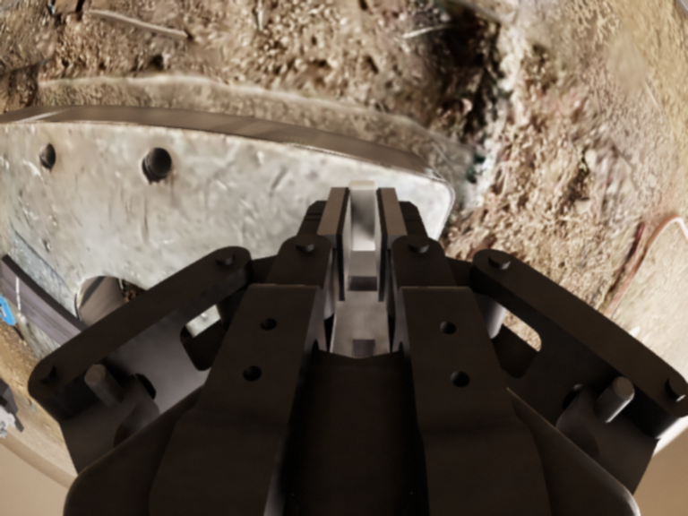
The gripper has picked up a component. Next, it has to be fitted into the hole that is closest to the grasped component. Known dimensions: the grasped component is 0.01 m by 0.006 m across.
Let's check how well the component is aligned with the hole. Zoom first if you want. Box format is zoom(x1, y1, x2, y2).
zoom(270, 160, 430, 320)
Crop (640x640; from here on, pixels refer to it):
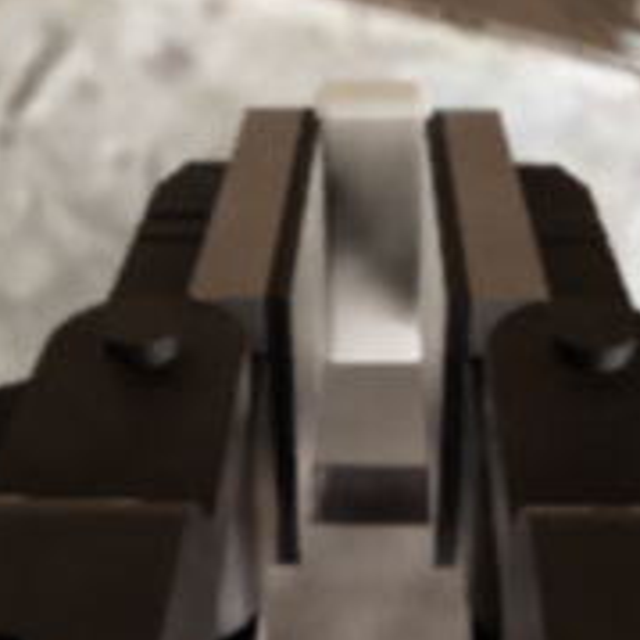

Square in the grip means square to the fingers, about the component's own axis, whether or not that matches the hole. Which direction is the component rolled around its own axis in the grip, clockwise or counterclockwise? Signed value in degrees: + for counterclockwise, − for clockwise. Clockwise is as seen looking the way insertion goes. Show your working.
Across its leading end, its midline runs from (322, 349) to (424, 349)
Square in the fingers, that would run from (322, 349) to (424, 350)
So it's rolled about 0°
Answer: 0

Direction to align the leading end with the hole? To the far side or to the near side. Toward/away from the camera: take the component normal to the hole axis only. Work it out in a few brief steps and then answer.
Leading end at (373, 349), hole at (377, 494)
Gap along the axis ≈ 11.0 mm
Pushed straight in, it lands at (372, 442)
Its miss has a component of 51.7 px to the far side
Scale that way ≈ 5.82 px/mm
Offset = 51.7 / 5.82 = 8.9 mm
Answer: near side

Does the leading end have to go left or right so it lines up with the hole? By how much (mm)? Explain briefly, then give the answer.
Leading end at (373, 349), hole at (377, 494)
Gap along the axis ≈ 11.0 mm
Pushed straight in, it lands at (372, 442)
Its miss has a component of 5.2 px left
Scale that way ≈ 10.01 px/mm
Offset = 5.2 / 10.01 = 0.5 mm
Answer: right, 0.5 mm

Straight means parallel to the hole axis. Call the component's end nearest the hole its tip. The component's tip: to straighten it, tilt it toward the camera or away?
Toward, by 8°.
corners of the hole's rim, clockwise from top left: (311, 466), (443, 467), (447, 524), (307, 523)
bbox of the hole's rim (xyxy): [307, 466, 447, 524]
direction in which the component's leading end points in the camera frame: [0.04, 0.77, 0.64]
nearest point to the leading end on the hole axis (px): (378, 398)
